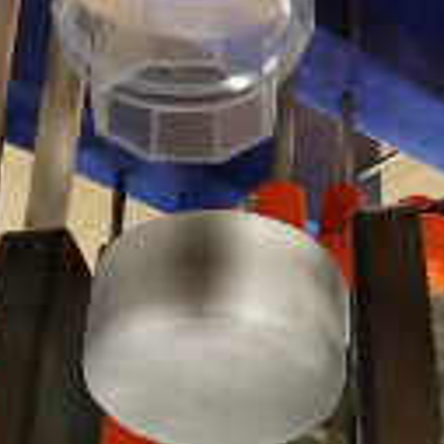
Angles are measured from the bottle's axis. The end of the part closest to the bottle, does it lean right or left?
It leans right.
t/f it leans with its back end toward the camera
true
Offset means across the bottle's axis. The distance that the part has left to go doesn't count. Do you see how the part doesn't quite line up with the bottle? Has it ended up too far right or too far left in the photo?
It's ended up too far right.
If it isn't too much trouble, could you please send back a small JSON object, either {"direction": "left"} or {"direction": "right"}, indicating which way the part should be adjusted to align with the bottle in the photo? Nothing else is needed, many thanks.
{"direction": "left"}
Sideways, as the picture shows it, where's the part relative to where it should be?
Too far right
